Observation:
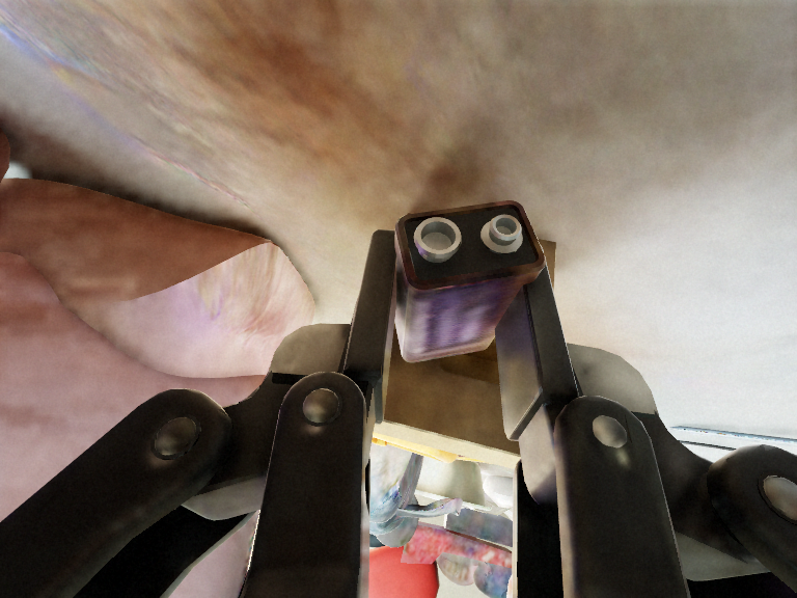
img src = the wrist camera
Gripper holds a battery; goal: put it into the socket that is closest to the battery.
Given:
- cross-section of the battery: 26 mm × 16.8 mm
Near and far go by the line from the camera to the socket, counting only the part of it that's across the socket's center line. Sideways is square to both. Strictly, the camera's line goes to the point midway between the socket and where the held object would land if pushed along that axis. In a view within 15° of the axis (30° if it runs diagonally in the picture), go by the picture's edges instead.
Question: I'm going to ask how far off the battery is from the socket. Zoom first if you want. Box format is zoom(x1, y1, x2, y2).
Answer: zoom(280, 120, 610, 450)
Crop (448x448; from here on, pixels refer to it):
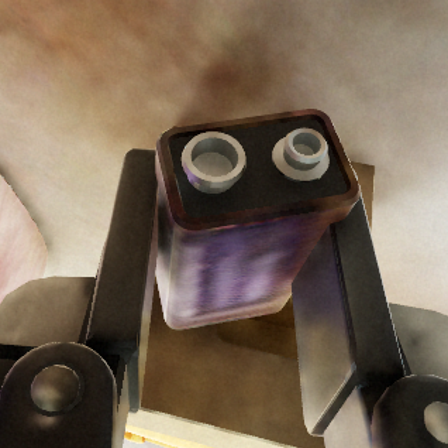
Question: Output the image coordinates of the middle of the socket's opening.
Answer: (276, 317)
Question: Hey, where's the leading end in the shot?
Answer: (218, 285)
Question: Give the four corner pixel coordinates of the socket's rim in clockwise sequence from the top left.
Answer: (227, 271), (336, 296), (330, 367), (213, 339)
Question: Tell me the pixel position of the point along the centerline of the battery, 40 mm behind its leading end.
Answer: (250, 183)
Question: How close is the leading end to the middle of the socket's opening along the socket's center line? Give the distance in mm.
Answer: 14 mm
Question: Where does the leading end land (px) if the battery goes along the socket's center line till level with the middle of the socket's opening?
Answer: (211, 307)
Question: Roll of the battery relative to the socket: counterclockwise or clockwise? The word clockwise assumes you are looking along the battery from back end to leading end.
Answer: Counterclockwise
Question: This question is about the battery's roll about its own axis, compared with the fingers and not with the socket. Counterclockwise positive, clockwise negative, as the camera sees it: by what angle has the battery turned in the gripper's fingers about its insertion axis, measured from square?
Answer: 16°
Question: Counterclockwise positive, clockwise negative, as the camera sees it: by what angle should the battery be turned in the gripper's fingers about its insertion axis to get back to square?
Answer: -16°
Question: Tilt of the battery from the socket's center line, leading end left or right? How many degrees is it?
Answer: 0°
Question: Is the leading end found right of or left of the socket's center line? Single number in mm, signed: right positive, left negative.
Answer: -15
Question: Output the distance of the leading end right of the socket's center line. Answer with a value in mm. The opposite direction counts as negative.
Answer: -15
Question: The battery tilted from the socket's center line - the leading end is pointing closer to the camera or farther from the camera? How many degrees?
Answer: Farther, 1°
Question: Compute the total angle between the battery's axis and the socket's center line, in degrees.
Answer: 1°
